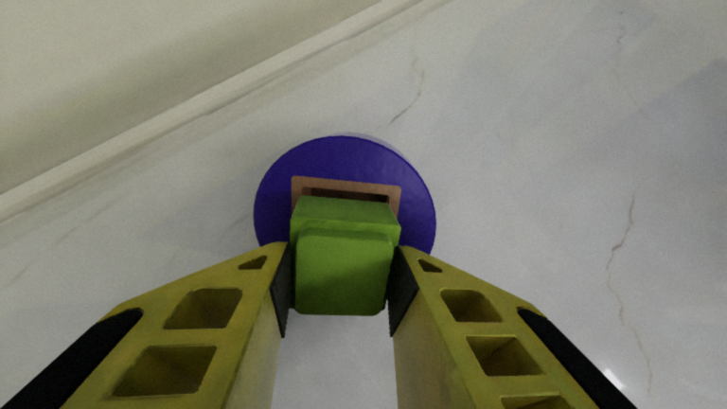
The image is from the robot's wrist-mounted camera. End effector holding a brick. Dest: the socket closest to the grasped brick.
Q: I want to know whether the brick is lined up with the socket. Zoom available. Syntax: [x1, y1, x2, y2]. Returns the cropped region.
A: [300, 160, 450, 310]
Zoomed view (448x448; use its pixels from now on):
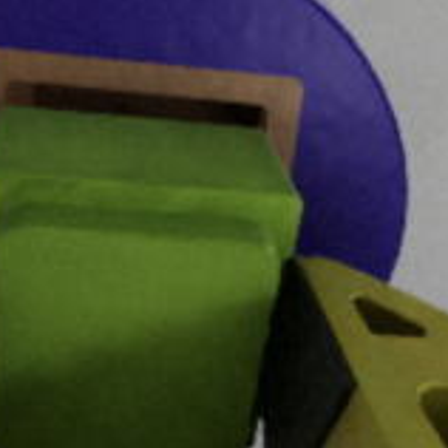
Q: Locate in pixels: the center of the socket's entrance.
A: [128, 211]
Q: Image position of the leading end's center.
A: [122, 235]
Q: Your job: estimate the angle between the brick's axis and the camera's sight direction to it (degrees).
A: 29
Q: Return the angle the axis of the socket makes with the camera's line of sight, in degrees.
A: 27
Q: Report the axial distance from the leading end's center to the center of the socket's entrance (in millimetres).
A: 6.1
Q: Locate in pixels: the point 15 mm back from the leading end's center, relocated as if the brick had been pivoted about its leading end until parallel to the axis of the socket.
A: [101, 301]
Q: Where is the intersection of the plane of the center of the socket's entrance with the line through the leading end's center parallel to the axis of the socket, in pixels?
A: [128, 213]
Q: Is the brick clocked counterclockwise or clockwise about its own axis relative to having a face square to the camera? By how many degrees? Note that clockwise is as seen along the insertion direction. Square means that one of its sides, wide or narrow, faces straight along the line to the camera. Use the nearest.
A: 8 degrees clockwise
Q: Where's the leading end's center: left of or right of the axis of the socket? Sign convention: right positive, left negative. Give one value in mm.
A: +0.1
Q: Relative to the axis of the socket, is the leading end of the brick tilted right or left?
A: Left
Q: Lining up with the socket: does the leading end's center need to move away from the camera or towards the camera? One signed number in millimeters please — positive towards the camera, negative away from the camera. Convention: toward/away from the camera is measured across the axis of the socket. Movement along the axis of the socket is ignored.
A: +0.2
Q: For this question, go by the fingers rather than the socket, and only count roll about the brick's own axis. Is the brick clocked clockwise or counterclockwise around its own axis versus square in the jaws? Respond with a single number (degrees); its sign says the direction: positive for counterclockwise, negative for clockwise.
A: -1
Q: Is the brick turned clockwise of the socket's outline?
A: Yes.
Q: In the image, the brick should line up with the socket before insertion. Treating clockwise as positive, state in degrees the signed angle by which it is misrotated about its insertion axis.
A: +3°
